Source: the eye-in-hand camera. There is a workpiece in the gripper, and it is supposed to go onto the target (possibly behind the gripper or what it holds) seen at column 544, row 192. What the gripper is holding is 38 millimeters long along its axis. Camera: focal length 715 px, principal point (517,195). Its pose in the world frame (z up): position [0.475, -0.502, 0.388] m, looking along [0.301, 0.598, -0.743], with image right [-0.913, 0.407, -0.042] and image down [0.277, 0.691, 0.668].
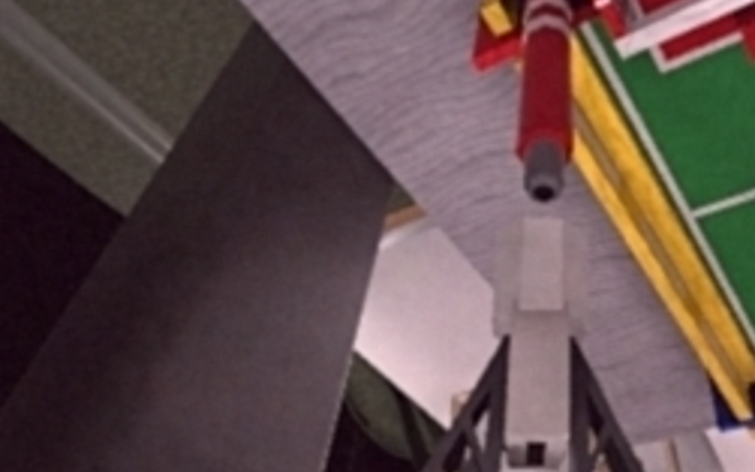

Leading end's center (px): (542,239)
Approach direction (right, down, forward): [0.04, -0.67, 0.74]
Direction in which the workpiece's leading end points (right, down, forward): [0.05, -0.83, 0.56]
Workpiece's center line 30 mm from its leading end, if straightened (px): (539,381)
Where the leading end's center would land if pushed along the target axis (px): (543,179)
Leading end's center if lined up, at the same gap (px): (542,252)

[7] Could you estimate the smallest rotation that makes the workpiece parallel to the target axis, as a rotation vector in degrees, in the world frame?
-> [12, -6, 0]

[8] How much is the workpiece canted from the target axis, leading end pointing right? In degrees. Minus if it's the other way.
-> 0.4

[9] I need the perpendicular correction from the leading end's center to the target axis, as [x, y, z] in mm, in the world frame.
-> [1.2, 3.3, 0.0]

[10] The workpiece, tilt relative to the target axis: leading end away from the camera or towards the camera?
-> Towards

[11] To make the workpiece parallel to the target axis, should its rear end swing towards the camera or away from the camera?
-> Towards

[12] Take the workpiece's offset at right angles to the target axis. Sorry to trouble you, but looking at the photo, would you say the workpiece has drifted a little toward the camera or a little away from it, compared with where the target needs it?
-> toward

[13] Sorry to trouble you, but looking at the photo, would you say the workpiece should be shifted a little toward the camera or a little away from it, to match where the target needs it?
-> away

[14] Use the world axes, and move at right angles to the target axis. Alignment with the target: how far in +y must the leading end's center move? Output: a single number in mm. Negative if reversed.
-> 3.3
